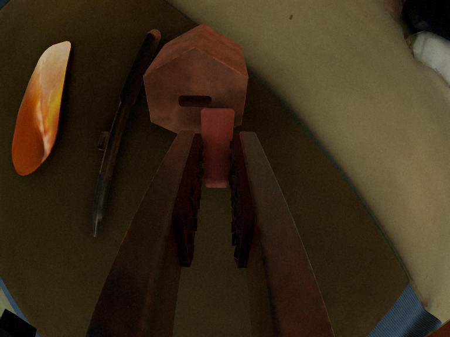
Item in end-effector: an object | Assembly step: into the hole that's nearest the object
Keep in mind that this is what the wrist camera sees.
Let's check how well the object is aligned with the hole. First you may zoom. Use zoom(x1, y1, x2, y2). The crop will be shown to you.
zoom(140, 90, 270, 220)
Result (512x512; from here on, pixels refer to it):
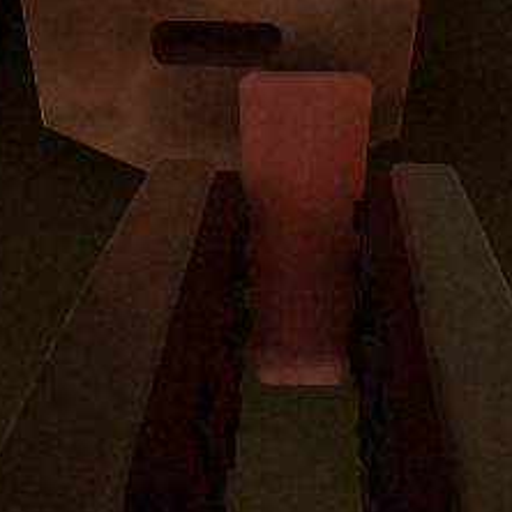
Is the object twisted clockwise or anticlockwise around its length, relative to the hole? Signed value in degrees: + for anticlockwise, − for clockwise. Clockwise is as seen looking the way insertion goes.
2
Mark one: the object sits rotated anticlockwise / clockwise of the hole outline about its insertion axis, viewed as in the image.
anticlockwise
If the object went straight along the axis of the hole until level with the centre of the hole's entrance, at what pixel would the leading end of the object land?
(306, 43)
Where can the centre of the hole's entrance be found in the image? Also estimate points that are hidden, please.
(216, 44)
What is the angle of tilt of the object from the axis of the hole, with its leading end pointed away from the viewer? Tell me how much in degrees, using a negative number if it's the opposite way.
-8
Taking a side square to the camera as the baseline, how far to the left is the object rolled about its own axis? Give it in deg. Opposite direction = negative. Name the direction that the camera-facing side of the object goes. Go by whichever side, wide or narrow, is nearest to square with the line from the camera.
1
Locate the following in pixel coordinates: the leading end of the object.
(305, 83)
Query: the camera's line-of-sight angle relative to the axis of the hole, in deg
34°
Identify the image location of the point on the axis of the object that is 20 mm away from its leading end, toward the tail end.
(303, 237)
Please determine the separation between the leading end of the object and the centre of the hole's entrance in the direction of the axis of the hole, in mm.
7.8 mm
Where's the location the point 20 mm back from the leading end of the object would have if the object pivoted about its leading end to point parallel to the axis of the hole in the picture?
(302, 216)
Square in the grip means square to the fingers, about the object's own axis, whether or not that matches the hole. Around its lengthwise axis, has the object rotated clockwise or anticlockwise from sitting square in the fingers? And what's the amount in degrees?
0°
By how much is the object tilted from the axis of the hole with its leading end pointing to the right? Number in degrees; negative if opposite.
-1
